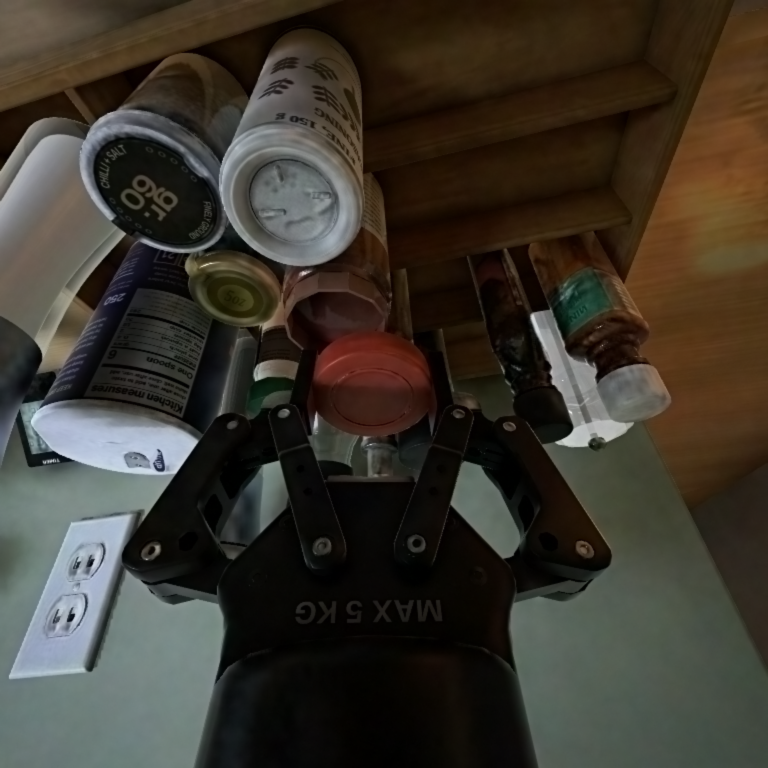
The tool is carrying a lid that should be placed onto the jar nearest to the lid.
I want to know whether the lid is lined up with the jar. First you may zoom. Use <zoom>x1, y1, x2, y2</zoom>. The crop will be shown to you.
<zoom>230, 240, 480, 490</zoom>
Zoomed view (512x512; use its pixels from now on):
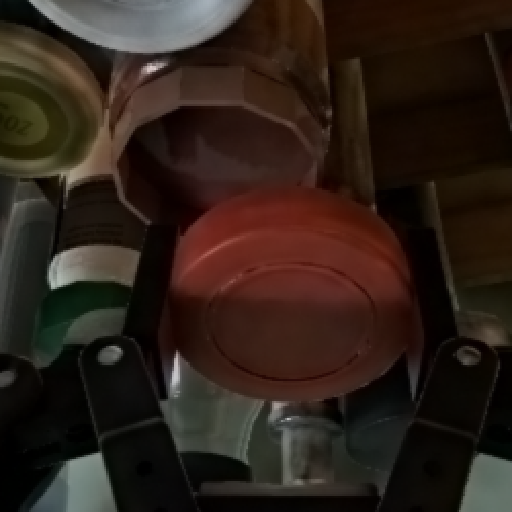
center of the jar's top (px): (218, 181)
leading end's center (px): (290, 282)
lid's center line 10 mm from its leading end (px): (290, 311)
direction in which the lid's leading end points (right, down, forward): [-0.03, -0.69, 0.73]
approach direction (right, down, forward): [-0.04, -0.82, 0.57]
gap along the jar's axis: 17.7 mm
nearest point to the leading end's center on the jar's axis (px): (215, 241)
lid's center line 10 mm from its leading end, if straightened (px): (291, 317)
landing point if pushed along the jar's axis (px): (289, 224)

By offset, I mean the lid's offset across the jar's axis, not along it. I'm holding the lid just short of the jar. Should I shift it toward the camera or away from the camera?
I should shift it toward the camera.

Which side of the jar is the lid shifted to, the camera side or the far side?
The far side, 14.8 mm.

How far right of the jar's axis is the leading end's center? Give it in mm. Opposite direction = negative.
16.9

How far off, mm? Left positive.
-16.9 mm

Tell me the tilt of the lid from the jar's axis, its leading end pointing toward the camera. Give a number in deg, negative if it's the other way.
-12

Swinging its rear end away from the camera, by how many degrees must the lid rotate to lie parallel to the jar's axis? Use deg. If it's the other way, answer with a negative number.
12

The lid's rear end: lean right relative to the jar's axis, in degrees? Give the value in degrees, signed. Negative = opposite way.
-1
